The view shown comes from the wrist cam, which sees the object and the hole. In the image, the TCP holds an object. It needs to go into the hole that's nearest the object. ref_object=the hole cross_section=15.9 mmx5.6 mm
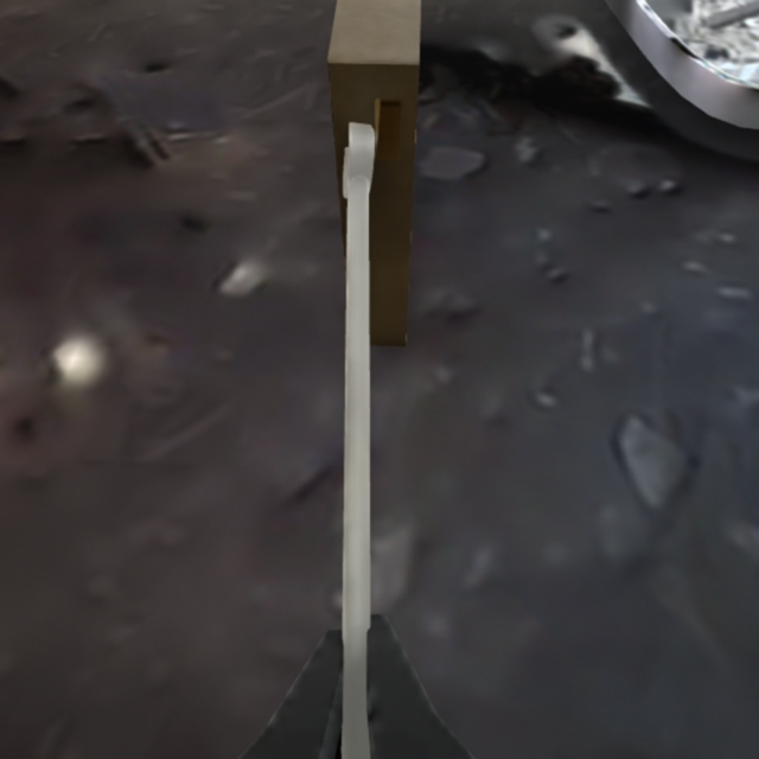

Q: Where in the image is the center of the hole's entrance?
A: [387, 131]
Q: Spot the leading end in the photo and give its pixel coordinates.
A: [358, 136]
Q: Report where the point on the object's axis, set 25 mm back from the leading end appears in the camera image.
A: [357, 229]
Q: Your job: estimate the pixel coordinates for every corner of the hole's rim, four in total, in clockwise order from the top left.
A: [374, 98], [400, 99], [399, 160], [375, 159]
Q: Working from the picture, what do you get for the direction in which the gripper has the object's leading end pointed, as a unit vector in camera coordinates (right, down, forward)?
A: [-0.01, -0.93, 0.37]
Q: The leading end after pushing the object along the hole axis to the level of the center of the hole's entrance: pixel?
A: [359, 127]
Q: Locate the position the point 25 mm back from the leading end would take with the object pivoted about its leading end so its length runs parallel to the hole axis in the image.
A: [349, 214]
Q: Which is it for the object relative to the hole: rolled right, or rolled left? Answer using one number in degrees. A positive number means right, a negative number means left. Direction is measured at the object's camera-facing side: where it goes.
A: +11
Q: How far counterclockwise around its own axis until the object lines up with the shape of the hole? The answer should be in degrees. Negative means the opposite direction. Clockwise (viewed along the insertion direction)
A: +11
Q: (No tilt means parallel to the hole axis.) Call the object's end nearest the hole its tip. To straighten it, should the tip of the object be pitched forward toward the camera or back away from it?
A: The tip should be pitched back away from the camera.
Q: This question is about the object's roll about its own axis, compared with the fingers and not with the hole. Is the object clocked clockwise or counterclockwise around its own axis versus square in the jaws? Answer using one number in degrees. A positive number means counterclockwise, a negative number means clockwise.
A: -10
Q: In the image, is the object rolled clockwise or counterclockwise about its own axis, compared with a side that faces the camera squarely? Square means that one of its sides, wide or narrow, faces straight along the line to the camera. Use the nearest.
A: Clockwise
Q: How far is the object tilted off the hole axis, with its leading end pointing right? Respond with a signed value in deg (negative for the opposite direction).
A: -4
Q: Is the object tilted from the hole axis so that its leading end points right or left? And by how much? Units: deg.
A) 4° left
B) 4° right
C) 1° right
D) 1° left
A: A
